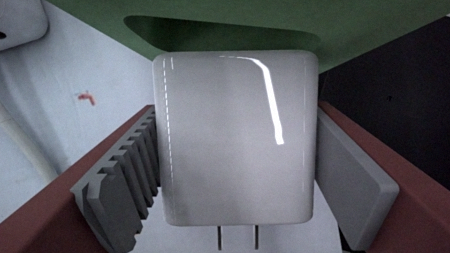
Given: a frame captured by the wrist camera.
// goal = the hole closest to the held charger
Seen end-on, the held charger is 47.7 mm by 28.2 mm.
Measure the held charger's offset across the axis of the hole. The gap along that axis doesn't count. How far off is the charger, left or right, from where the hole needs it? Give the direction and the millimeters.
3.5 mm right
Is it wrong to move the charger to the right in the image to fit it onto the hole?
Yes
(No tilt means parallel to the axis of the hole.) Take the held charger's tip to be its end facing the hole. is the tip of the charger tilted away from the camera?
yes
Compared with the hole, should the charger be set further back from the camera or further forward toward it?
Further forward
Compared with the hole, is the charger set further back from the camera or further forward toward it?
Further back
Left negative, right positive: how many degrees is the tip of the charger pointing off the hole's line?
-7°
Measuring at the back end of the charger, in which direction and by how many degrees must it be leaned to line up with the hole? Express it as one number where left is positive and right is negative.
+7°
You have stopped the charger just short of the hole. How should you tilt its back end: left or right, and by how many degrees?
Left, 7°
